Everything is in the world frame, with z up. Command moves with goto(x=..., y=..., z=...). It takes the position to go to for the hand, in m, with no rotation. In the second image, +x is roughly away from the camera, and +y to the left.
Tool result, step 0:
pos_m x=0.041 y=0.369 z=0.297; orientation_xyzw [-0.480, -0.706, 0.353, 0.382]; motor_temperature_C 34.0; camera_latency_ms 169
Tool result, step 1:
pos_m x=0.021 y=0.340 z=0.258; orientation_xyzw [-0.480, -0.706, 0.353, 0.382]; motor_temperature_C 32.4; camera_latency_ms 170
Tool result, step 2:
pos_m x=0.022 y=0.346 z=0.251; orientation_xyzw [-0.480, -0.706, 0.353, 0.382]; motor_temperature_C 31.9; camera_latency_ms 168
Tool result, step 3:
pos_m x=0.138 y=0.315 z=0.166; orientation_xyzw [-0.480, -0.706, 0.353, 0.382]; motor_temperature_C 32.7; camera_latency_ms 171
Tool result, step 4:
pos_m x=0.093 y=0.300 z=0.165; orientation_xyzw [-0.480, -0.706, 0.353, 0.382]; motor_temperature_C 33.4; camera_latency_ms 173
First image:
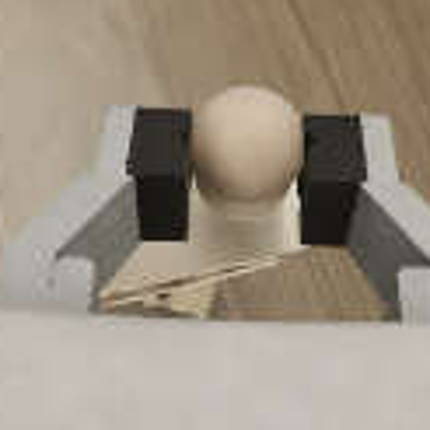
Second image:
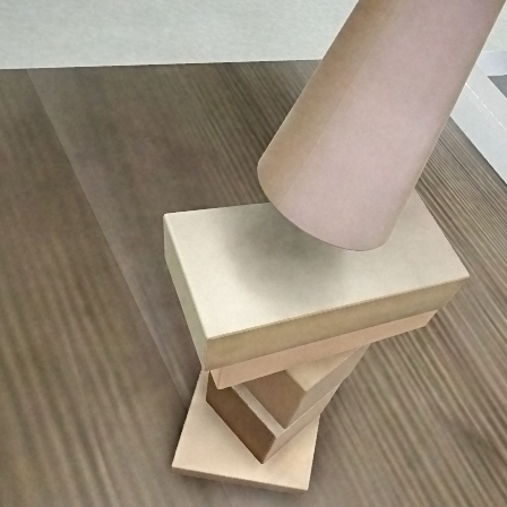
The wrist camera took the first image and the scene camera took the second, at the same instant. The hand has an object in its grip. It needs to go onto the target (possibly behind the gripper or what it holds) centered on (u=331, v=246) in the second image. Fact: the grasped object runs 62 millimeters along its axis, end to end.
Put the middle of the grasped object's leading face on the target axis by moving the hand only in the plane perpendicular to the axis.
goto(x=0.103, y=0.295, z=0.165)

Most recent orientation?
[-0.480, -0.706, 0.353, 0.382]

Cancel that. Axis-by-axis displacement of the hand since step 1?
x=0.072 y=-0.040 z=-0.093

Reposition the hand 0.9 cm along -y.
goto(x=0.093, y=0.291, z=0.165)
